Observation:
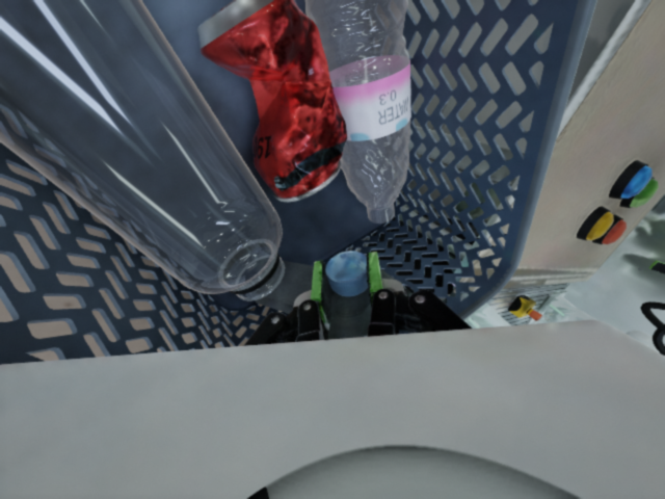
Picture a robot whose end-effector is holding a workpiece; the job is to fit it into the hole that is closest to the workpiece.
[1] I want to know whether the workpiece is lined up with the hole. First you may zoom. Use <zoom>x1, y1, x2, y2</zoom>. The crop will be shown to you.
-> <zoom>290, 240, 400, 350</zoom>
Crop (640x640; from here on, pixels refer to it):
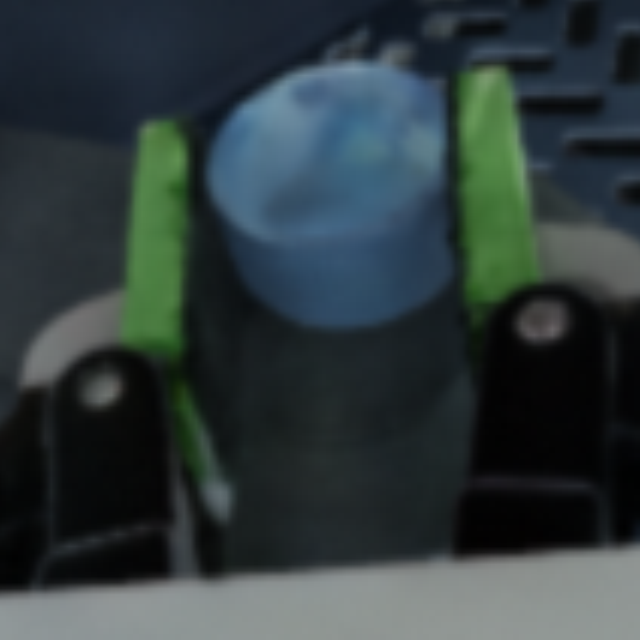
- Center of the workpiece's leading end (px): (356, 239)
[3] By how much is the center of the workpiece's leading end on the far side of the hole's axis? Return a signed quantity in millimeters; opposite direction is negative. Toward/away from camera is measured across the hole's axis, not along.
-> 5
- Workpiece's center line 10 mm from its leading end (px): (341, 185)
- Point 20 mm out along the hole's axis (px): (311, 217)
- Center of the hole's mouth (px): (342, 320)
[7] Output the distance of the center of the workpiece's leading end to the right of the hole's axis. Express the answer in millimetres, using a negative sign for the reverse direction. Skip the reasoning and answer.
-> 5
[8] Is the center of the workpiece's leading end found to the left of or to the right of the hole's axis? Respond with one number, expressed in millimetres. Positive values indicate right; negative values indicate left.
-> 5
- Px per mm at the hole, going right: 7.9
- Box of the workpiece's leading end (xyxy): [242, 154, 473, 334]
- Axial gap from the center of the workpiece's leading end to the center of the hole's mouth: 8 mm
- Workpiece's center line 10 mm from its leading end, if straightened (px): (341, 186)
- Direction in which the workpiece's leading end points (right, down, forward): [0.23, 0.73, 0.64]
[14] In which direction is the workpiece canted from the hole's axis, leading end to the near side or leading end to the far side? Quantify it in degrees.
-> Near side, 1.2°
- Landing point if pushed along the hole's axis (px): (367, 280)
